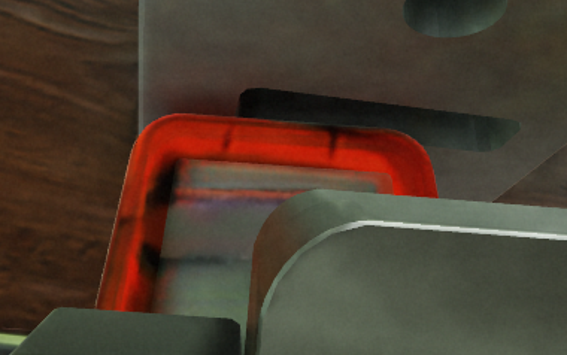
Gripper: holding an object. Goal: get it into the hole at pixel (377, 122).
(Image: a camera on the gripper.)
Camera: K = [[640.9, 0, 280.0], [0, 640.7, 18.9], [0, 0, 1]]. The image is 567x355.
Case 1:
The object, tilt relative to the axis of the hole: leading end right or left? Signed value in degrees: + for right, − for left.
-2
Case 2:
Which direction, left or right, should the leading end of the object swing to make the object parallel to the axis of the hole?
Right
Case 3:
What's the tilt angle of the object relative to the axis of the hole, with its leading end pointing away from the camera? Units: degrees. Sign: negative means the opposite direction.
11
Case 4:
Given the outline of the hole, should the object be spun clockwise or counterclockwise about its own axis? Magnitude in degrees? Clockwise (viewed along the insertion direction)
6° clockwise
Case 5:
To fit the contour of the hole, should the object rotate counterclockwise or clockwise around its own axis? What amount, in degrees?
6° clockwise
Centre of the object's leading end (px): (283, 136)
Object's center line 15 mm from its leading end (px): (281, 181)
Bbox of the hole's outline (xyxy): [232, 85, 529, 153]
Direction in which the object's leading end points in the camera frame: [0.02, -0.68, 0.73]
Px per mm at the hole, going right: 3.5
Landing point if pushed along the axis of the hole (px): (283, 121)
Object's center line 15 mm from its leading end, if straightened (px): (280, 186)
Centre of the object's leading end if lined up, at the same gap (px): (378, 137)
